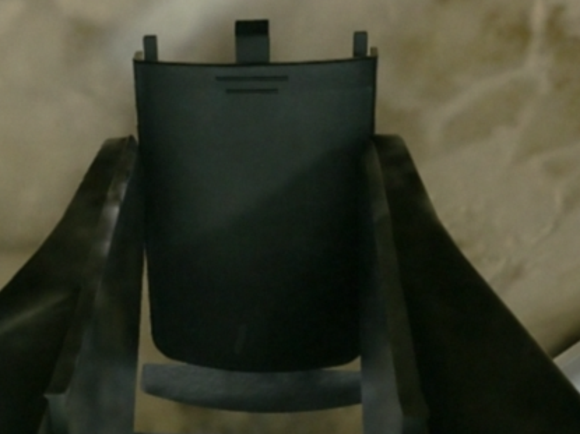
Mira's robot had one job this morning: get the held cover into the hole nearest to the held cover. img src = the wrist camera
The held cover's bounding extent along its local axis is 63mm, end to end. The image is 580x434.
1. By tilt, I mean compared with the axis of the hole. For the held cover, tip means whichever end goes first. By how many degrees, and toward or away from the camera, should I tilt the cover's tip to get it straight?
6 degrees, away from the camera.
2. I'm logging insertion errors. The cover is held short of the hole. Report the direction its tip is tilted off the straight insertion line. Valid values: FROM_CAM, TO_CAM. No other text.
TO_CAM
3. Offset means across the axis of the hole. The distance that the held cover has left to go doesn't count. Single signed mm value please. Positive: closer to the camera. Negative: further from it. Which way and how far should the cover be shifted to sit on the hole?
2
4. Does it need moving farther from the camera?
No.
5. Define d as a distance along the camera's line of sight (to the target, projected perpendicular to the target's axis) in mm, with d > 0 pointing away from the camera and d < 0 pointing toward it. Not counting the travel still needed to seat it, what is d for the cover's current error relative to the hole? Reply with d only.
2
